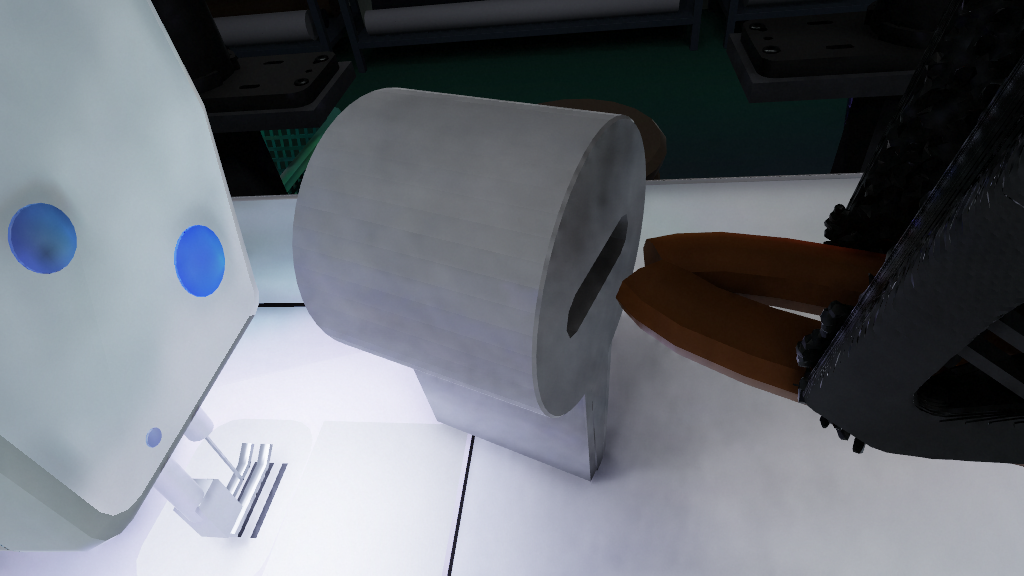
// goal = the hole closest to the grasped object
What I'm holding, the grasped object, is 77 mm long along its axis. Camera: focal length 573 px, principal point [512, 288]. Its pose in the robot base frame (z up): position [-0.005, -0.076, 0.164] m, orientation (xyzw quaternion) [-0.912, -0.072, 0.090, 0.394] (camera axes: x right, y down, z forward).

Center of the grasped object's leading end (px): [630, 271]
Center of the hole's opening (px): [600, 272]
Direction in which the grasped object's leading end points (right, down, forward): [-0.88, -0.25, 0.42]
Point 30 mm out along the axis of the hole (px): [743, 306]
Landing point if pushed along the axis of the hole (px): [590, 262]

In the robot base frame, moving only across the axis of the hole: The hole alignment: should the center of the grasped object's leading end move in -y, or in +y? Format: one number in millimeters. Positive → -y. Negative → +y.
-5

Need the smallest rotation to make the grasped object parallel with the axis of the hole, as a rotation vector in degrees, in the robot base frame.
[0, 0, 1]

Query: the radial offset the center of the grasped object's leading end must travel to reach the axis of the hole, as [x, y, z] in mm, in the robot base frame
[1.5, 5.4, -7.2]

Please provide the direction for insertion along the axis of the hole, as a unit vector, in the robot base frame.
[-0.97, 0.26, 0.00]

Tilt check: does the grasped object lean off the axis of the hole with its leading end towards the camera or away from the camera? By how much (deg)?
Away, 1 degree

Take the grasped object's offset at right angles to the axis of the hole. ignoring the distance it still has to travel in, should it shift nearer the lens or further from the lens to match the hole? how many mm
further from the lens, 9 mm

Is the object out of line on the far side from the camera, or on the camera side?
On the camera side, 9 mm.
